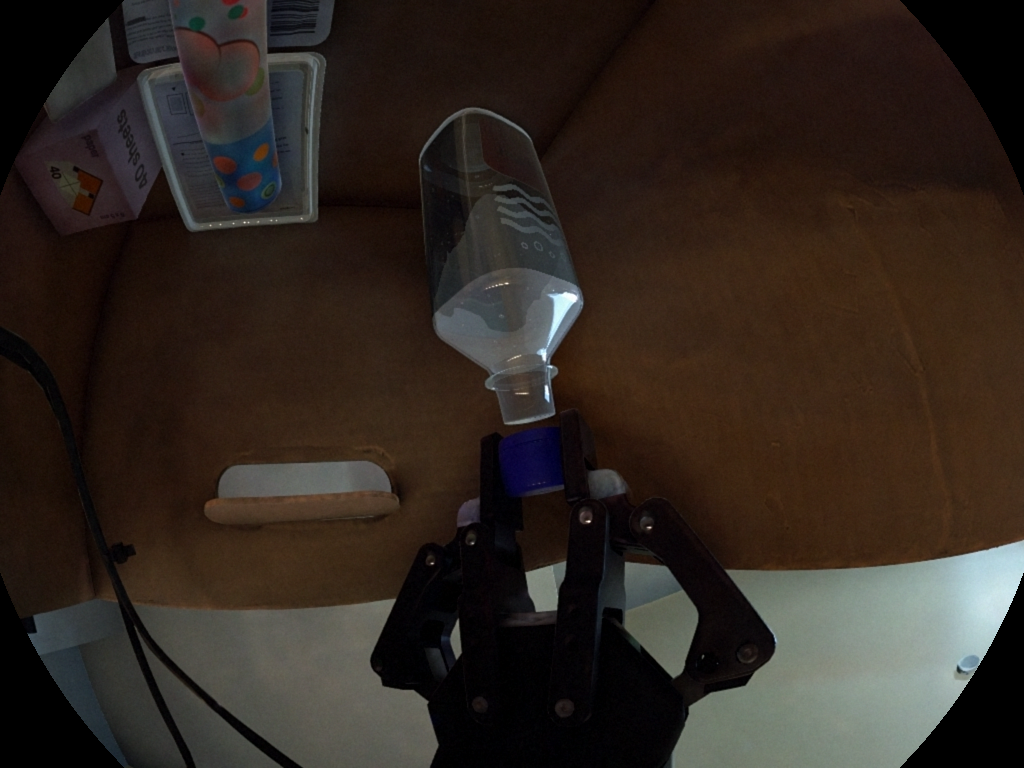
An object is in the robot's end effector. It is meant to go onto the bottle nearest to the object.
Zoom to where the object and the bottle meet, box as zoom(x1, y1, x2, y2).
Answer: zoom(460, 350, 600, 490)
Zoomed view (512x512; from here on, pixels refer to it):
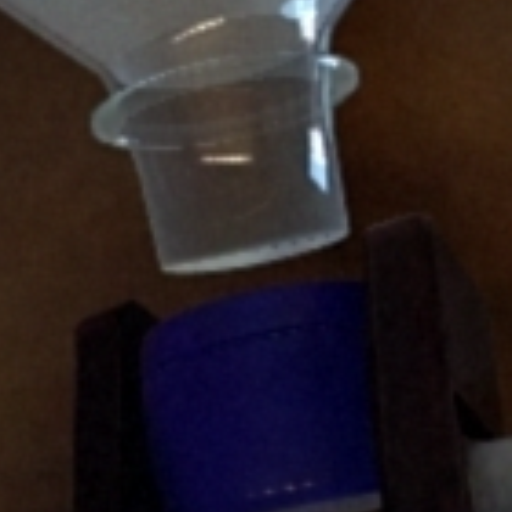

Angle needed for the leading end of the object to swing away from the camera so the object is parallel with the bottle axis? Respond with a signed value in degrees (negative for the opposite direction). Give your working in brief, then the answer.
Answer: If it were straight, the object would be seen about 84° from end-on
It's seen about 77° from end-on
Its back end leans 84 - 77 = 7° closer to the camera, so its leading end points farther from the camera
Answer: -7

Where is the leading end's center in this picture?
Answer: (269, 318)

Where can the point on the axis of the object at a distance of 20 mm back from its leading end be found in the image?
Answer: (304, 499)

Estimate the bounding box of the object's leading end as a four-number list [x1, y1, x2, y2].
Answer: [139, 276, 398, 354]

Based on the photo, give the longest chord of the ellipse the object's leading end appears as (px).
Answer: 264 px

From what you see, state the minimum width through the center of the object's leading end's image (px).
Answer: 60 px

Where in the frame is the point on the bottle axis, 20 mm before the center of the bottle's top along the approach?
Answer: (287, 414)

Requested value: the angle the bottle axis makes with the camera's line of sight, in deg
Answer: 81°

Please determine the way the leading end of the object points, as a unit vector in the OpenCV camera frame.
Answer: [-0.17, -0.91, 0.37]

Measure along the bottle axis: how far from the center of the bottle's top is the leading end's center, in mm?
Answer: 9.9 mm

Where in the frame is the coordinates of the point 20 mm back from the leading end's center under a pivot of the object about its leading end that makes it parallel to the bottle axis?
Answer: (304, 499)
